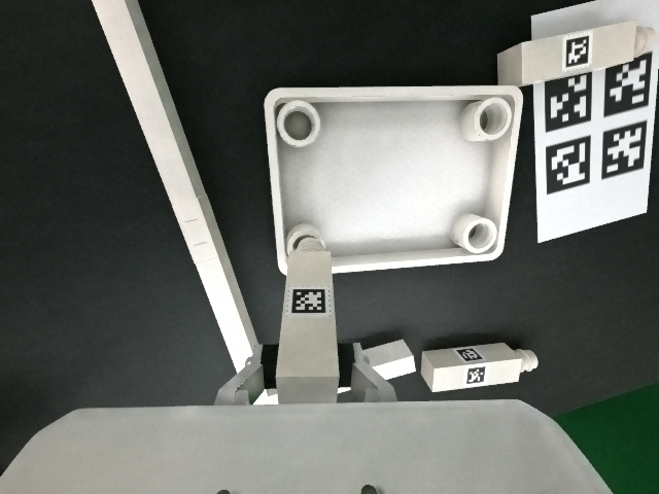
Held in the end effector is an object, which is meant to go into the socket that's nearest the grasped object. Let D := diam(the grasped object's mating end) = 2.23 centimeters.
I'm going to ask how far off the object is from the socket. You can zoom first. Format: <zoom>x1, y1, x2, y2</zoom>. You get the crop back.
<zoom>250, 210, 390, 350</zoom>
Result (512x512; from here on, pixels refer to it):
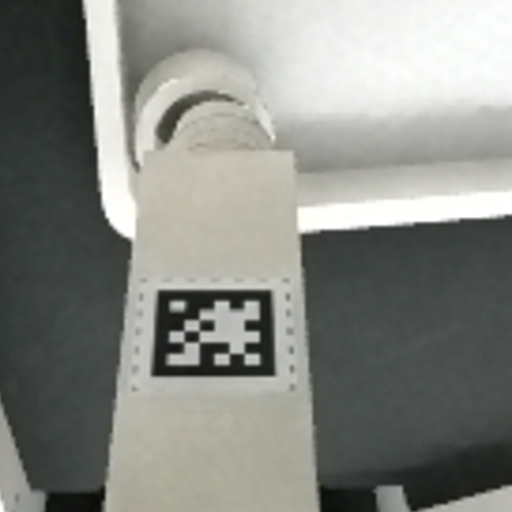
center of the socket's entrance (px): [206, 141]
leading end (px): [219, 135]
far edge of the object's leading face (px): [229, 169]
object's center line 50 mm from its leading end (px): [216, 288]
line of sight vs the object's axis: 36°
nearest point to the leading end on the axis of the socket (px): [209, 152]
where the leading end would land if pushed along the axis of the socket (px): [216, 124]

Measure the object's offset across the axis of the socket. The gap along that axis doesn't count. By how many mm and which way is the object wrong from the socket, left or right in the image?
3.2 mm right

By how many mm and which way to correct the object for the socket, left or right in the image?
3.2 mm left

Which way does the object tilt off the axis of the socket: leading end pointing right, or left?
right

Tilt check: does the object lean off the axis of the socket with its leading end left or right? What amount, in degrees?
right, 9°

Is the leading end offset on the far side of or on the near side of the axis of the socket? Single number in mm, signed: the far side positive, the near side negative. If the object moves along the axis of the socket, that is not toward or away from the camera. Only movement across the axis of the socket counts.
-3.3

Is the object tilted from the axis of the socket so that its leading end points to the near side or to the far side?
near side

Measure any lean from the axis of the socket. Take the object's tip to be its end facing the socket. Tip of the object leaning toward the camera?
Yes
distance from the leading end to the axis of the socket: 4.6 mm
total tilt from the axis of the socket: 20°
